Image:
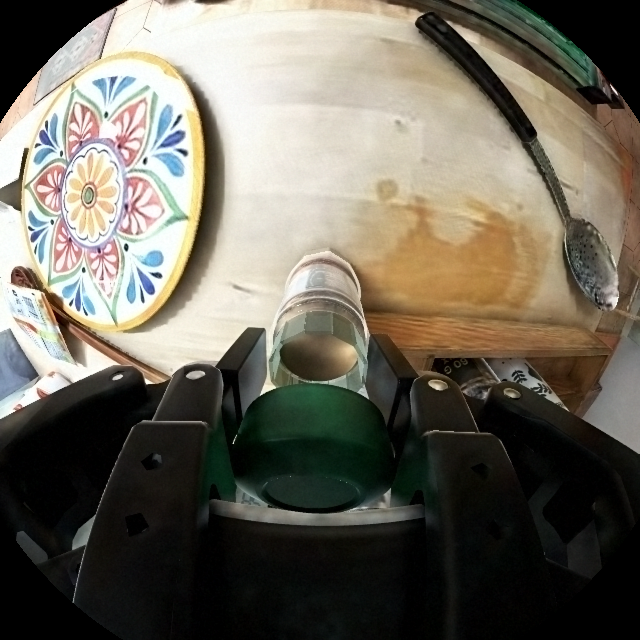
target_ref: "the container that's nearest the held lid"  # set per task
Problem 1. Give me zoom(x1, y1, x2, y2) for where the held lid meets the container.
zoom(230, 300, 480, 550)
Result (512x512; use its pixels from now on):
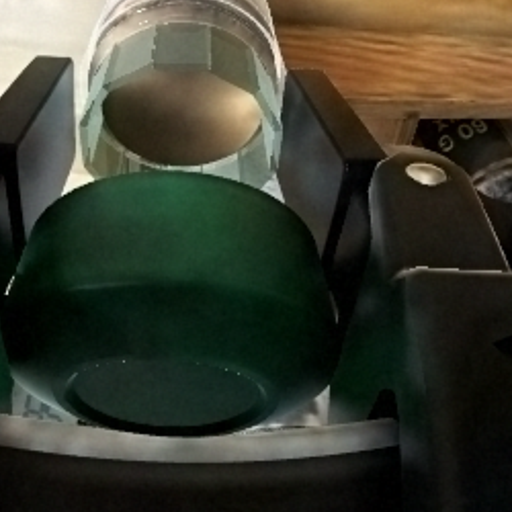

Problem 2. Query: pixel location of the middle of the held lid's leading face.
(172, 275)

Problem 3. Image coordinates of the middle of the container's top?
(180, 150)

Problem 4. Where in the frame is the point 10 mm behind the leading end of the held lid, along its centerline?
(168, 337)

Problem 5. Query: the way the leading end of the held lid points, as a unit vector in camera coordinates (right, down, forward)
[0.02, -0.46, 0.89]

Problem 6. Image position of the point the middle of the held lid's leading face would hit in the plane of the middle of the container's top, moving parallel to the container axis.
(177, 162)

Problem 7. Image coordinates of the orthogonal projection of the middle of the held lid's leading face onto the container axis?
(175, 263)

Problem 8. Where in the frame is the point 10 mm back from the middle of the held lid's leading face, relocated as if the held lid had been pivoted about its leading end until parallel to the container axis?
(168, 337)

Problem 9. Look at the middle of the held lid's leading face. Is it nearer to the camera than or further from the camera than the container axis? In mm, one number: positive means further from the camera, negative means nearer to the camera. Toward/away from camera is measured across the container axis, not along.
2.6
